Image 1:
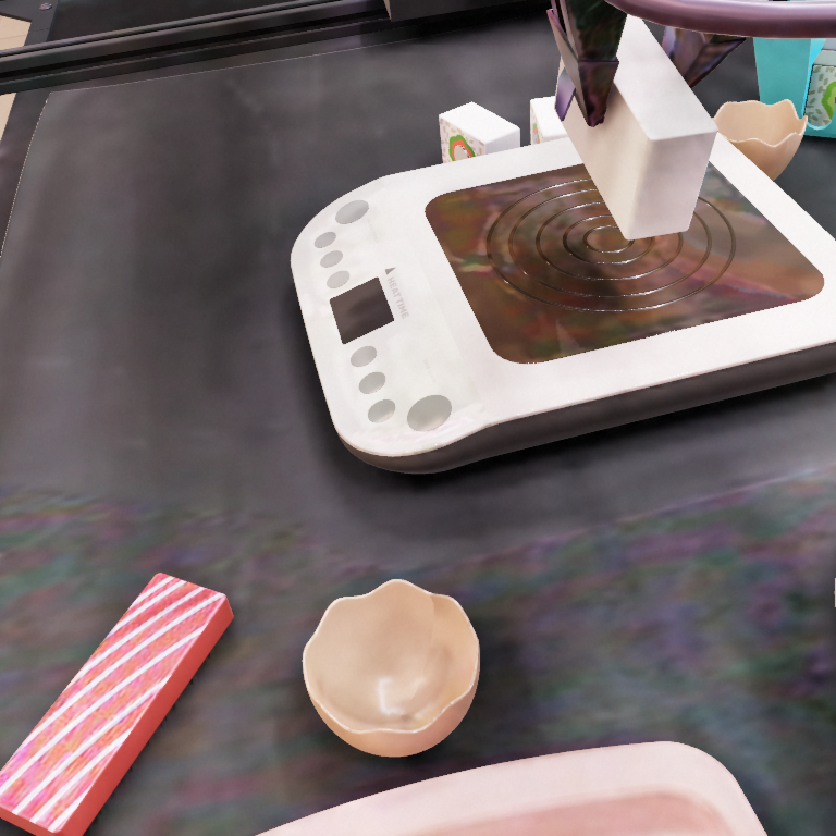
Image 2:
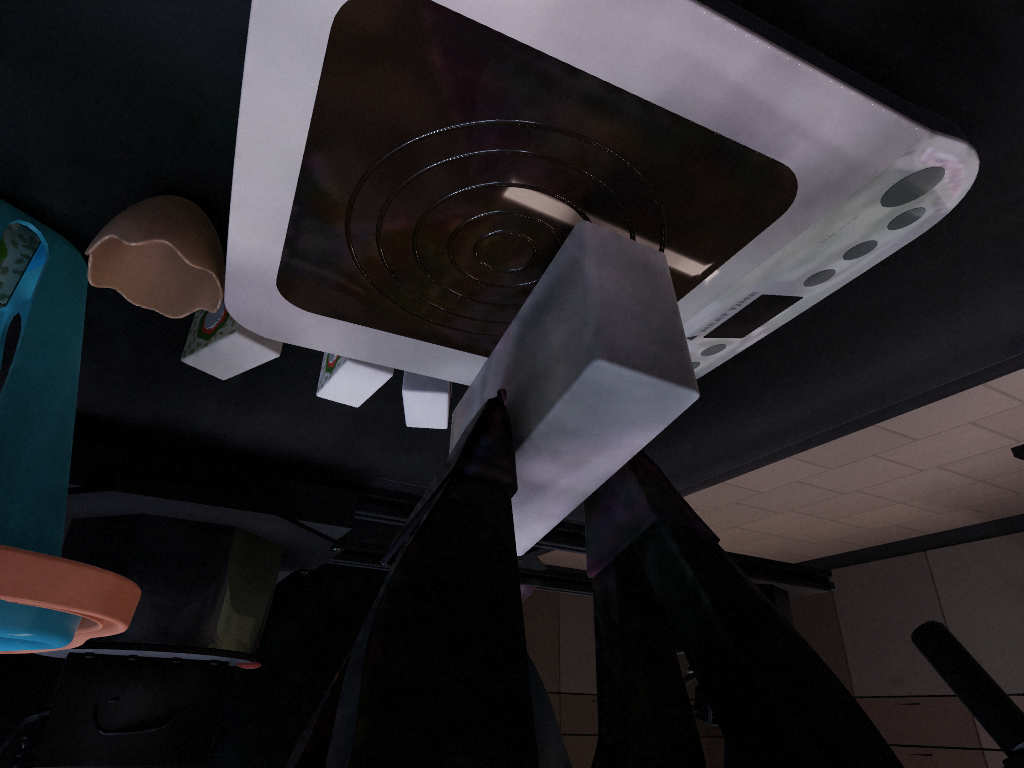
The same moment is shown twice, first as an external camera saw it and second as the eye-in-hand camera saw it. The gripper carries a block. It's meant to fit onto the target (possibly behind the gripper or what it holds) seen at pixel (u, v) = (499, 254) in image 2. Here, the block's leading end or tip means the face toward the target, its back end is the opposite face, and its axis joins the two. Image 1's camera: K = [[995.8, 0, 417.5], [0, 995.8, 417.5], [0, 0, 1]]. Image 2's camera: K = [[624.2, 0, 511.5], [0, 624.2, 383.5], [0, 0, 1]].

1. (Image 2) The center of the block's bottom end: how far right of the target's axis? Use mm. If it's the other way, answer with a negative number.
11.8
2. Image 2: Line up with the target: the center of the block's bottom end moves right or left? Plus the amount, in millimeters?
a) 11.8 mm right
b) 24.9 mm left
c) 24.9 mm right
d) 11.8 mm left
d
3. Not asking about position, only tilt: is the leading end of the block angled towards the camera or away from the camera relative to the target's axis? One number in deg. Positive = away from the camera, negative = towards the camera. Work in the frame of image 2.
12
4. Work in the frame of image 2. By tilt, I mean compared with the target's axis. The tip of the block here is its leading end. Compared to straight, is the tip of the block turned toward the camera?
No
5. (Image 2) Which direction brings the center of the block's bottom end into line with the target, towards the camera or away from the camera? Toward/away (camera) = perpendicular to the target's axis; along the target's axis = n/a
Away
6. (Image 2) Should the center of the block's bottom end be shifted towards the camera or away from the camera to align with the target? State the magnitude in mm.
12.2 mm away
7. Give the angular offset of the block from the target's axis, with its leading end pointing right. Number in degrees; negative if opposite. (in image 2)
-1
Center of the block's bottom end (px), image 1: (616, 165)
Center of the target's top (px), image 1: (610, 236)
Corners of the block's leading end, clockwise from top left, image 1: (552, 107), (609, 99), (689, 231), (625, 241)
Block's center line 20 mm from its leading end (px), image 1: (628, 112)
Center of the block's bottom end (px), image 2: (544, 344)
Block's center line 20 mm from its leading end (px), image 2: (547, 413)
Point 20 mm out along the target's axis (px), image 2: (497, 313)
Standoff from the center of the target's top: 37.1 mm
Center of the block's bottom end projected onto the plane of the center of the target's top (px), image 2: (544, 224)
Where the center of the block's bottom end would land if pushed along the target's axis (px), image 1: (613, 263)
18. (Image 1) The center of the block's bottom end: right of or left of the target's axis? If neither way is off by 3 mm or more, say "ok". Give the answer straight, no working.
ok
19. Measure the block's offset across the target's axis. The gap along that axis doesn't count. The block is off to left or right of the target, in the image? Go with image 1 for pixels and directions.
Right
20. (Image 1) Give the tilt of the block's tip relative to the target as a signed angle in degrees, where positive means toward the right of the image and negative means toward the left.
-8°
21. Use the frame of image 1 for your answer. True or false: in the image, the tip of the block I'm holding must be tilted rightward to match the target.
True
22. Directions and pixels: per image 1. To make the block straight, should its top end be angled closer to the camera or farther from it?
It should be angled farther from the camera.
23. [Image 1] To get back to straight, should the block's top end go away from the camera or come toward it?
Away
